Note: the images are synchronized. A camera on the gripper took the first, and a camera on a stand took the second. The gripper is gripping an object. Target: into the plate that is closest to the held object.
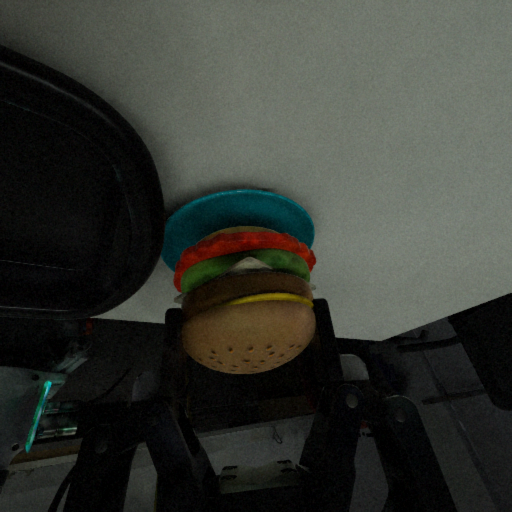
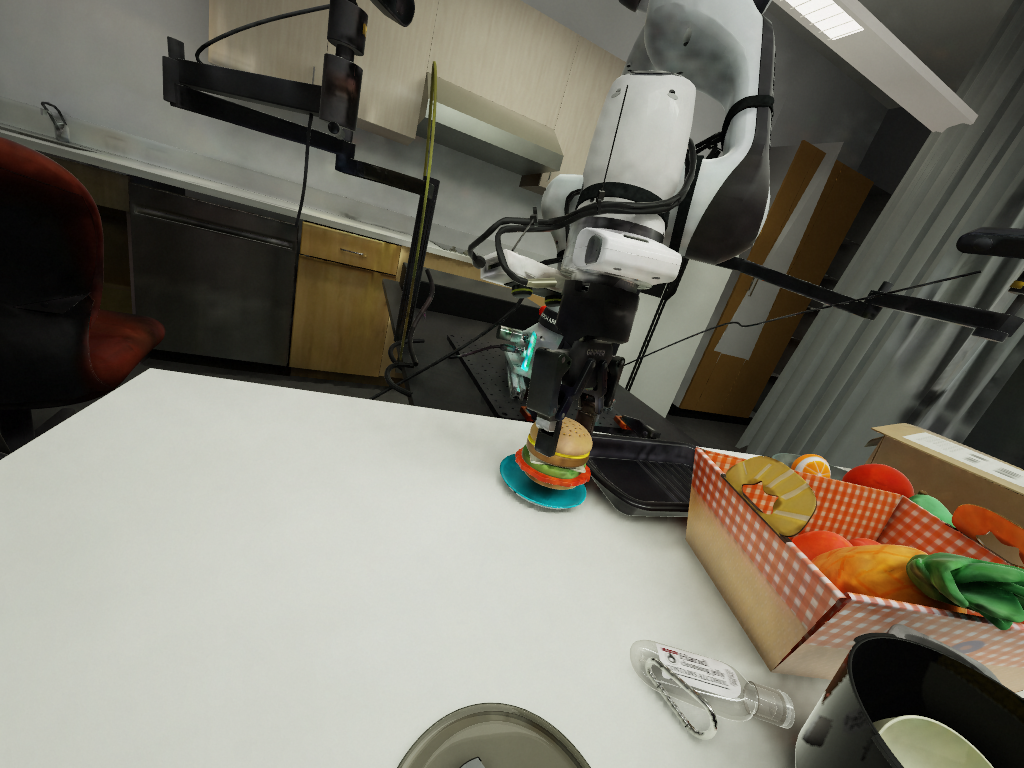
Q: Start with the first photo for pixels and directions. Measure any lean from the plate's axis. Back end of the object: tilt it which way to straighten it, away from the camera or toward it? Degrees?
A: Toward the camera, 4.7°
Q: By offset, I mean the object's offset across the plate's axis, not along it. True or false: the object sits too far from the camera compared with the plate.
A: False
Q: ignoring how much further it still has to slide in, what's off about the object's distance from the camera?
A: it's too close
